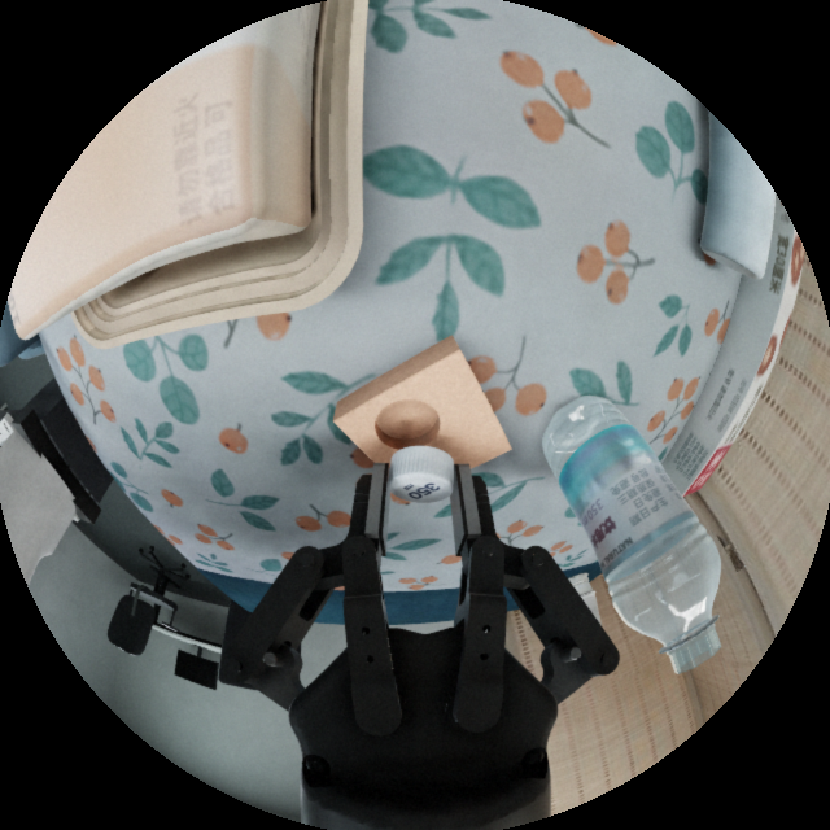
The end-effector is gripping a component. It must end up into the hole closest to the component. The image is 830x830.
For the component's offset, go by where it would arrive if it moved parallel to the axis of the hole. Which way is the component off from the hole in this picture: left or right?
right
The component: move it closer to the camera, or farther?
Closer
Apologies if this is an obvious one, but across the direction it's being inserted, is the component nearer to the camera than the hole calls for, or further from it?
further
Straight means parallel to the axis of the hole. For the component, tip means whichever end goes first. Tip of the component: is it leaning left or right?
Right.
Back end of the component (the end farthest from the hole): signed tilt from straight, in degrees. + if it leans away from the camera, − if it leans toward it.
11°
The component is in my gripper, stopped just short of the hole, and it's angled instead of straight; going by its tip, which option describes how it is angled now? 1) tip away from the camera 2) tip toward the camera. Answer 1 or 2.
2
